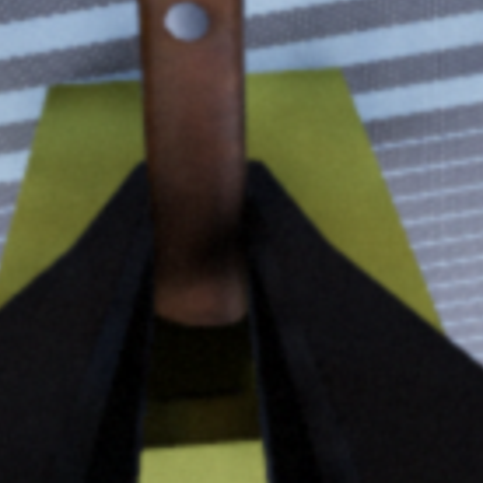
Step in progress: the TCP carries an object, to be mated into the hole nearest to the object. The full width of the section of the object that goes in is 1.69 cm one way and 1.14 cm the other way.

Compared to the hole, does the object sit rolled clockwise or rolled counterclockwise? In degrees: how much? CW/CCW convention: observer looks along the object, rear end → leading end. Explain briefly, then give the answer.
Across its leading end, its midline runs from [162, 299] to [238, 305]
Matched to the hole, that would run from [162, 304] to [238, 299]
So it's rolled about 9° clockwise
So: Clockwise, 9°
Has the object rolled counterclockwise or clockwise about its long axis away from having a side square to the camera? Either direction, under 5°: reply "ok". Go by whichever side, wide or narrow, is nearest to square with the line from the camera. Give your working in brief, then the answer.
Across its leading end, its midline runs from [162, 299] to [238, 305]
Square to the camera, that would run from [162, 304] to [238, 300]
So it's rolled about 8° clockwise
So: Clockwise
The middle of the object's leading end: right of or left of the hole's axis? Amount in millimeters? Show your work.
Leading end at [200, 302], hole at [195, 346]
Gap along the axis ≈ 2.5 mm
Pushed straight in, it lands at [201, 310]
Its miss has a component of 8.0 px right
Scale that way ≈ 5.52 px/mm
Offset = 8.0 / 5.52 = 1.4 mm
So: Right, 1.4 mm
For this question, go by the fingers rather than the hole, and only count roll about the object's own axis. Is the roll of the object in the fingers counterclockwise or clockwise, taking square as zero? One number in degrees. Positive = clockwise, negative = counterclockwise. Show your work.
Across its leading end, its midline runs from [162, 299] to [238, 305]
Square in the fingers, that would run from [162, 303] to [238, 301]
So it's rolled about 7° clockwise
So: 7
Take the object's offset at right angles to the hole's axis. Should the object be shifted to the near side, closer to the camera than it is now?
Yes
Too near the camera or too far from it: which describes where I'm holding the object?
Too far from it.
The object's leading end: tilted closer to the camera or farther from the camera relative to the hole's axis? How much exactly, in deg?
Closer, 5°
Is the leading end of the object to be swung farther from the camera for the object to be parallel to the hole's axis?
Yes
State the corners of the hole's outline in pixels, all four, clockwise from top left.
[133, 304], [253, 295], [265, 393], [128, 404]
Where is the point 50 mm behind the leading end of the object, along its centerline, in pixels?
[193, 72]
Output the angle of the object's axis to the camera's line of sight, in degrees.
38°
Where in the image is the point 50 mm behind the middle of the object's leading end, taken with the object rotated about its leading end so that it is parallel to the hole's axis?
[187, 89]
